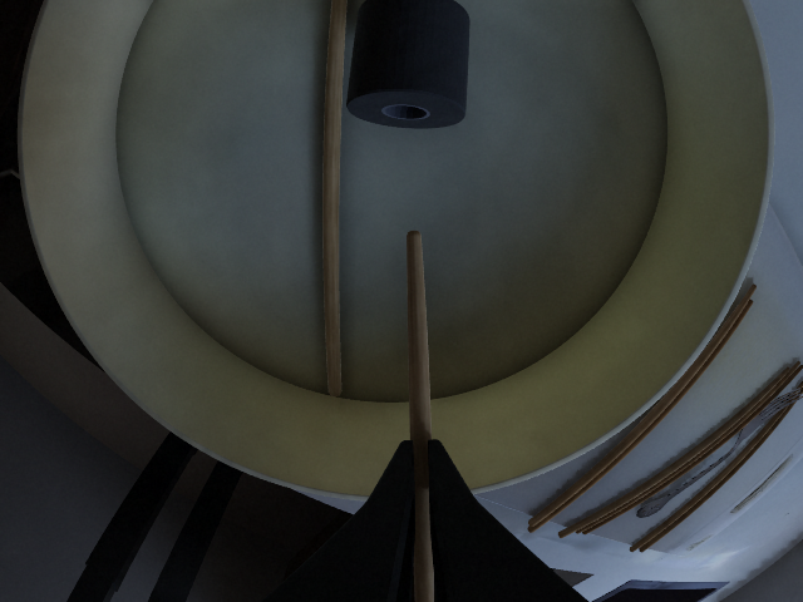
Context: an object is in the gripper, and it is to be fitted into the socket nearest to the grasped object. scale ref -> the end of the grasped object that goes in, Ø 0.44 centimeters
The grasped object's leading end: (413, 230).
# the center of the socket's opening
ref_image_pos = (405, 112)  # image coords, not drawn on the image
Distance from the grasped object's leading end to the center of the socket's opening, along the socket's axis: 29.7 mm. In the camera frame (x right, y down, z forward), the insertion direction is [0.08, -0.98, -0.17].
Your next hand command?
Swing the object's rear end 7° left and 3° farther from the camera, pivoting on its leading end. Shift the object 0.43 cm left and 0.23 cm closer to the camera. Then guide it straight in.
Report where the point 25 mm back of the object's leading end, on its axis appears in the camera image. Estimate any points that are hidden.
(417, 328)
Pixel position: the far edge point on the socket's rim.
(405, 118)
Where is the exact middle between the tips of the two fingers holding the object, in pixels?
(421, 455)
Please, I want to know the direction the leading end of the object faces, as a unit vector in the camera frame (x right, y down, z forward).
[-0.04, -0.99, -0.12]
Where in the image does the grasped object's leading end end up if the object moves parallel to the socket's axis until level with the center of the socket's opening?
(422, 116)
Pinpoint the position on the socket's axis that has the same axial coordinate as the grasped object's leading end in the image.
(396, 228)
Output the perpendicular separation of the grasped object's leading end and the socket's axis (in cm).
0.48
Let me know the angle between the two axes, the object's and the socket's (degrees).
7
